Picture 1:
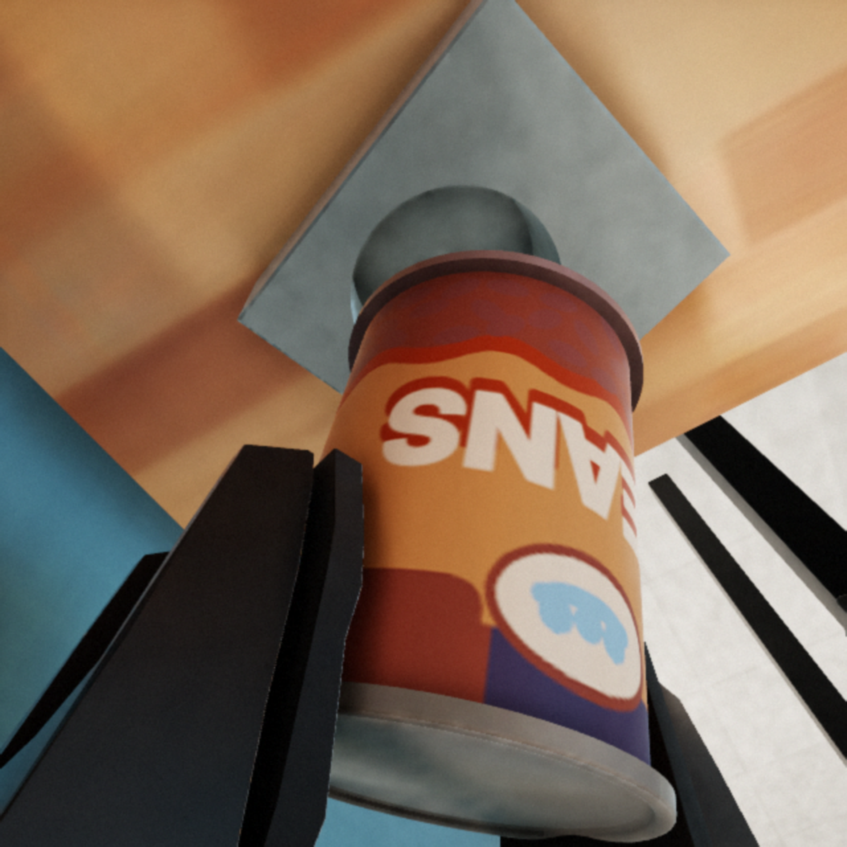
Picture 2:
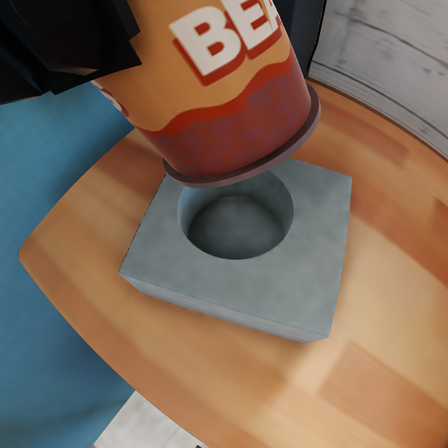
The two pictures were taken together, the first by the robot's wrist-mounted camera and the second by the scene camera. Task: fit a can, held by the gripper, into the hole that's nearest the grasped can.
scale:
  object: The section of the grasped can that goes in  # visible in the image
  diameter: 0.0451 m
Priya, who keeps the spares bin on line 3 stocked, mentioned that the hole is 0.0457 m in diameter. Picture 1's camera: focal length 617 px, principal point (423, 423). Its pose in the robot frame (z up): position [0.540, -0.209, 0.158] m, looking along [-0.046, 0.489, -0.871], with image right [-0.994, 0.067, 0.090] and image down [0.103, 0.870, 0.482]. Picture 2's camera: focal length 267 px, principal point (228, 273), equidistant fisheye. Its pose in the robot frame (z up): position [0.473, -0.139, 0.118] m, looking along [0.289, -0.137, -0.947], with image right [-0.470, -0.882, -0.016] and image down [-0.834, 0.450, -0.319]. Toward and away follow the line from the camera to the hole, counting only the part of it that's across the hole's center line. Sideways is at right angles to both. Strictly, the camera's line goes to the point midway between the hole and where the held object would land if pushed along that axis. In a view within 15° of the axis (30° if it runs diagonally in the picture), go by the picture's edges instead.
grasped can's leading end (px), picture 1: (491, 374)
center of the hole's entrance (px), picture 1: (457, 298)
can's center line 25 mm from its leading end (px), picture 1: (471, 507)
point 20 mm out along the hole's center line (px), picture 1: (472, 331)
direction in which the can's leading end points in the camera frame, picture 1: [0.18, -0.75, 0.64]
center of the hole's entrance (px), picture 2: (235, 205)
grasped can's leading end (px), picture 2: (236, 123)
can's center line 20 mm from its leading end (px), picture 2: (199, 63)
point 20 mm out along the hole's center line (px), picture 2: (235, 172)
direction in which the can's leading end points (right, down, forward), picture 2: [0.44, 0.37, 0.82]
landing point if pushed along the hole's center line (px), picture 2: (235, 204)
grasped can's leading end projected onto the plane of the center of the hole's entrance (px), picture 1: (456, 297)

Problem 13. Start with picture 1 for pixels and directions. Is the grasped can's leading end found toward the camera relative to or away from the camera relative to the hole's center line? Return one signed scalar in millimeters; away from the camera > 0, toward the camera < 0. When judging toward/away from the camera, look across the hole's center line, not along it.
-0.5

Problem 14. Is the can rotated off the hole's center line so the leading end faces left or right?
right

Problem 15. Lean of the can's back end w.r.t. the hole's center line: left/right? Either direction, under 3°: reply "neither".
left

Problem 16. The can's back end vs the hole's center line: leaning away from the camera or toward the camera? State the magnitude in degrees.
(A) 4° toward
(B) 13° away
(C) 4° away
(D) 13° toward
B

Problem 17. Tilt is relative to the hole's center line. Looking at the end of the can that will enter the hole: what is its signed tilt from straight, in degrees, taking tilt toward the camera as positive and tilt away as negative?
13°
